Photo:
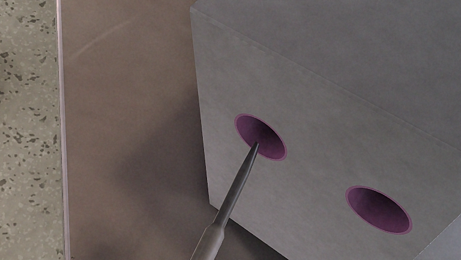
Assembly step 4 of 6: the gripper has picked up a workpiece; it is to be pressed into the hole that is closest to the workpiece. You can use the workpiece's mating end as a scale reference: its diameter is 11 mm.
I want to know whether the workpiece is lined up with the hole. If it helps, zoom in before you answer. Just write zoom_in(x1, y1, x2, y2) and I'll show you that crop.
zoom_in(120, 30, 350, 260)
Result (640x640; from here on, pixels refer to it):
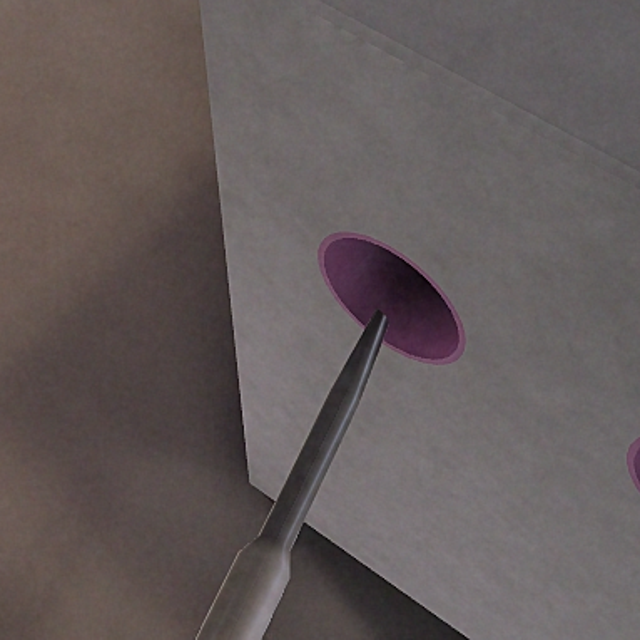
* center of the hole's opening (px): [389, 300]
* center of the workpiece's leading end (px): [382, 316]
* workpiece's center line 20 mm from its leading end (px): [260, 572]
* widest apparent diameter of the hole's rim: 165 px
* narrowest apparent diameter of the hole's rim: 76 px
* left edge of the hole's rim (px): [327, 246]
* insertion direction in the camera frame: [0.60, -0.67, 0.44]
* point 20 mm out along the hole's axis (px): [212, 509]
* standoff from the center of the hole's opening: 2.1 mm
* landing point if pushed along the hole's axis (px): [400, 295]
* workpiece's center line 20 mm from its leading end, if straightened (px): [199, 533]
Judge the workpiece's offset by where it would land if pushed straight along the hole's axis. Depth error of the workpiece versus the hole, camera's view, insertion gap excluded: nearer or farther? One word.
nearer
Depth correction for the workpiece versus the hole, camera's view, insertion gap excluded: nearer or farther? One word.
farther
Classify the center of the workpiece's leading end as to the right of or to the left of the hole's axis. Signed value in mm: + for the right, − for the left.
+0.4
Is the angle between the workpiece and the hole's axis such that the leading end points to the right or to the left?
left
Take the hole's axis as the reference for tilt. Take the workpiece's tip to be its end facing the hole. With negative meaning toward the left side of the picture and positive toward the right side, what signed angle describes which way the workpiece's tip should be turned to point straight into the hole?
+13°
